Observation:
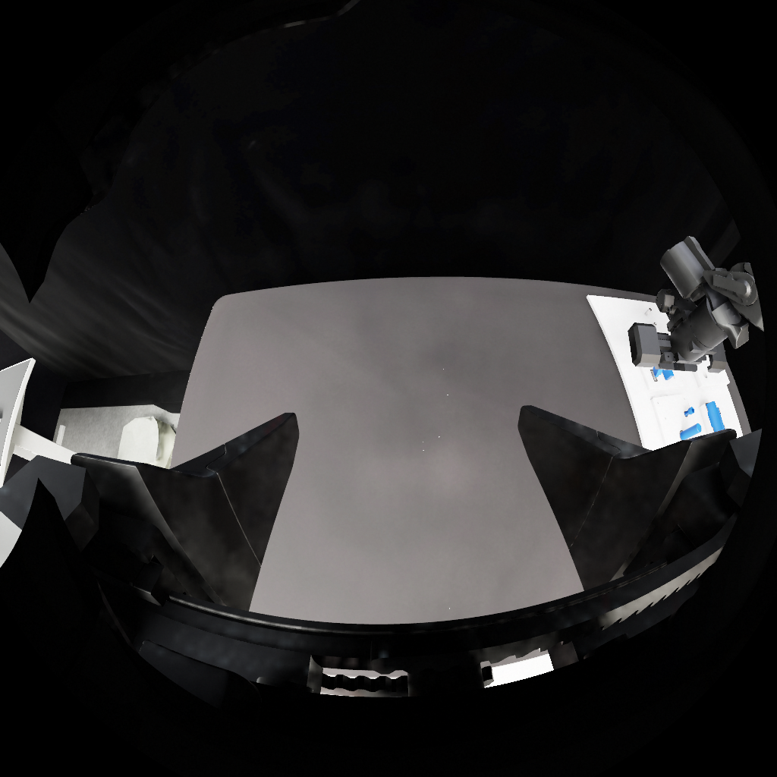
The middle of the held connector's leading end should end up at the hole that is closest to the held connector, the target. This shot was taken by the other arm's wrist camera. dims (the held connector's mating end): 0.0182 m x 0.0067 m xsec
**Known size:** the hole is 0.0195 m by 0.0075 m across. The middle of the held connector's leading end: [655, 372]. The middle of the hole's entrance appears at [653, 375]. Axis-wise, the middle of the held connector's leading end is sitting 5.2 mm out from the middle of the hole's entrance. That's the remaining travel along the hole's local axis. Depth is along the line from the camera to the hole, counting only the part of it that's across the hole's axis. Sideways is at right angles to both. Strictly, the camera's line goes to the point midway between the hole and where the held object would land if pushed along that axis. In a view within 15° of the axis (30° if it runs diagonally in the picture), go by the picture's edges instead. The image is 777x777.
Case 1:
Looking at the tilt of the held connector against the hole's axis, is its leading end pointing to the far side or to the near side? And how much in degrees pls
Hard to tell from this view: somewhere between 1° to the far side and 31° to the far side. I'd look again from closer, or from another side.
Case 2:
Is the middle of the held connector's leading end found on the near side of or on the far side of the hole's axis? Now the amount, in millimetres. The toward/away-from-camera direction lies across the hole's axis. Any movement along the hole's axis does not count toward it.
Can't tell exactly from this view: probably between 9.0 mm to the near side and 5.0 mm to the far side. A closer look or another angle would help.
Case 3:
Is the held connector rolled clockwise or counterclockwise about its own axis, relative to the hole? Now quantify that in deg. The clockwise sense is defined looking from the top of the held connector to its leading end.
Unclear from this view: probably between 47° clockwise and 4° clockwise. I'd look again from closer, or from another side.
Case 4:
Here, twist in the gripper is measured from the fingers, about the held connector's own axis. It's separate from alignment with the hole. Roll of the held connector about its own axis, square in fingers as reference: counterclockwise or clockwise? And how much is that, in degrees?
Unclear from this view: probably between 25° clockwise and 17° counterclockwise. A closer look or another angle would help.
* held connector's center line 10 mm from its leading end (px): [657, 369]
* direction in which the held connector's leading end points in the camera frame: [0.29, 0.49, 0.82]
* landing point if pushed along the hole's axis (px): [653, 374]
